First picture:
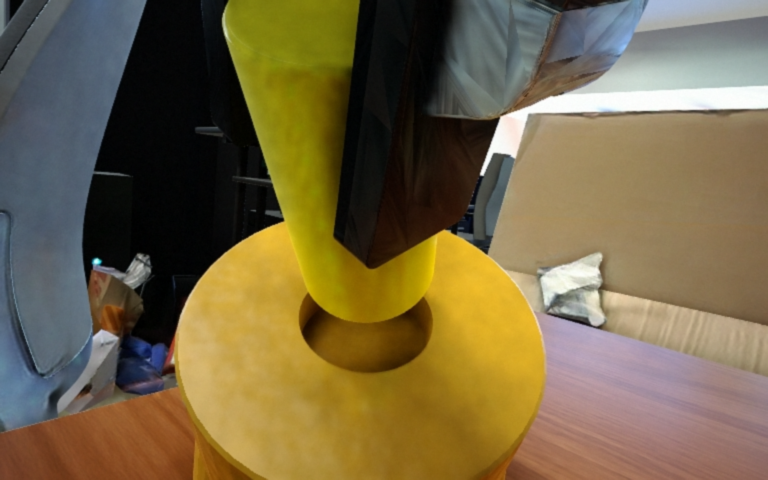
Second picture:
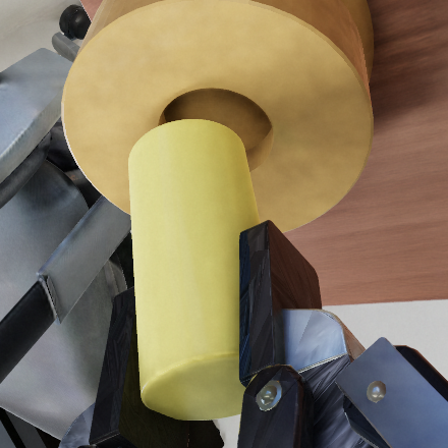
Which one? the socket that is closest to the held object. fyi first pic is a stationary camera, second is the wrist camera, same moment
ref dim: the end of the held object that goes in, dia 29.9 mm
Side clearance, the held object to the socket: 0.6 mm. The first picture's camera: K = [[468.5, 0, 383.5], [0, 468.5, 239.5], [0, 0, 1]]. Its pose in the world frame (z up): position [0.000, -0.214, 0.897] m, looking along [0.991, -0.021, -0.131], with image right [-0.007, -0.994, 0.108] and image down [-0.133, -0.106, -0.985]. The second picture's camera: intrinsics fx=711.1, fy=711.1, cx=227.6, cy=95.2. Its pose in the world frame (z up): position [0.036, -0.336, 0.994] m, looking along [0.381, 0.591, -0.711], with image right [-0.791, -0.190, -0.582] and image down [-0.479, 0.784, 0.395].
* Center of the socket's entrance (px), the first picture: (366, 315)
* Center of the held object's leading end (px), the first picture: (368, 264)
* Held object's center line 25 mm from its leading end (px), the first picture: (362, 189)
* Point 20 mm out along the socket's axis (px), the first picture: (373, 250)
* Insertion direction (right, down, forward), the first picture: [-0.10, 0.77, 0.64]
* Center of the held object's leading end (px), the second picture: (187, 158)
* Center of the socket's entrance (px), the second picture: (215, 135)
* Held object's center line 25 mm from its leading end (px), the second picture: (197, 240)
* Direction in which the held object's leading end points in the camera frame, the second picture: [-0.14, -0.70, 0.70]
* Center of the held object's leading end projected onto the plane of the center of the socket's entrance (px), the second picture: (191, 133)
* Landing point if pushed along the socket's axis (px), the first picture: (365, 295)
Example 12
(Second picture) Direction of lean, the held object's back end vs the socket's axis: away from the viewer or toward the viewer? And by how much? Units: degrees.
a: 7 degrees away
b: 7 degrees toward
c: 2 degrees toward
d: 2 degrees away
a
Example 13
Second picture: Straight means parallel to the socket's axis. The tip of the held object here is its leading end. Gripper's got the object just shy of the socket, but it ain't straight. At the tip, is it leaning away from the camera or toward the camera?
Toward
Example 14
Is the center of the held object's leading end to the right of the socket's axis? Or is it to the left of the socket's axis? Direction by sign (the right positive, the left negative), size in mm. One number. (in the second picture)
-6
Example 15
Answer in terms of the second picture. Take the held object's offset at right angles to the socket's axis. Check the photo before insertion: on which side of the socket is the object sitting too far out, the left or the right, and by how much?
The left, 6 mm
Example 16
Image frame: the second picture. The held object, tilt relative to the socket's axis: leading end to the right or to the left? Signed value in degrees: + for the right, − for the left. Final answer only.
-13
